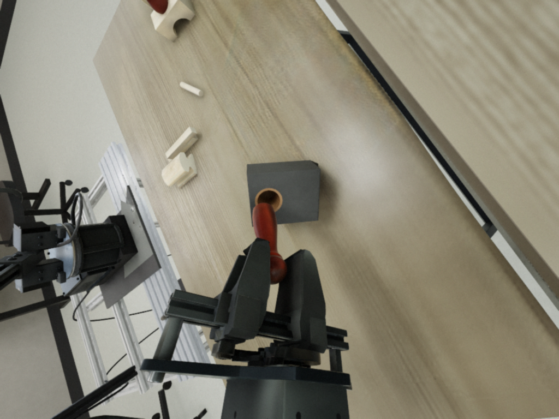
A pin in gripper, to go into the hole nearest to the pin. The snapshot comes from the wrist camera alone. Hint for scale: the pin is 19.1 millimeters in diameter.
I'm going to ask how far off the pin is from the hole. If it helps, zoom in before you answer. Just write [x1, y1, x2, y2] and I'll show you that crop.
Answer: [210, 170, 310, 270]
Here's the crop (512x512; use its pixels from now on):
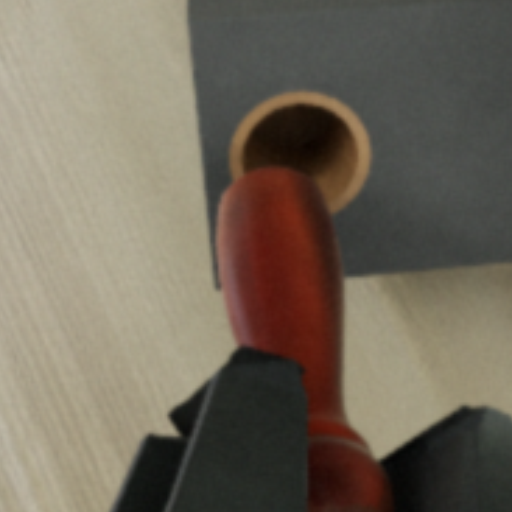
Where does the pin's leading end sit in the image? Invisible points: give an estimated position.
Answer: (272, 210)
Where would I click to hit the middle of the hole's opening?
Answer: (300, 158)
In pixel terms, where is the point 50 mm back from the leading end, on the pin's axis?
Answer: (303, 427)
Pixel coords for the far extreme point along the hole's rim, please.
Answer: (309, 210)
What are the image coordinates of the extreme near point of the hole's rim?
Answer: (291, 104)
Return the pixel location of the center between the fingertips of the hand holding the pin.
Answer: (330, 417)
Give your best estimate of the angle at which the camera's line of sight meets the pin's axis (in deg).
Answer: 34 degrees
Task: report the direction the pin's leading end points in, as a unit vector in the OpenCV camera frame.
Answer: [-0.14, -0.55, 0.82]
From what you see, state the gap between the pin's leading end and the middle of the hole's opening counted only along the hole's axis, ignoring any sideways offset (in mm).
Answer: 19 mm
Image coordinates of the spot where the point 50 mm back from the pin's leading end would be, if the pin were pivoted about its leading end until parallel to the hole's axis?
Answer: (296, 379)
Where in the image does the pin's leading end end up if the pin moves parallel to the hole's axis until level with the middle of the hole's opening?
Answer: (265, 164)
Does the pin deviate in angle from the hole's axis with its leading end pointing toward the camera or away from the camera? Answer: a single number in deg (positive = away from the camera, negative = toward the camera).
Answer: -9
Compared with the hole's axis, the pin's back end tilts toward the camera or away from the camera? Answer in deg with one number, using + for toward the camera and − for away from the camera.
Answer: -9
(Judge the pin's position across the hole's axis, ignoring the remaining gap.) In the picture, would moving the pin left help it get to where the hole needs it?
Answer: No
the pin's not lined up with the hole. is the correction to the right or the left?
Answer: to the right
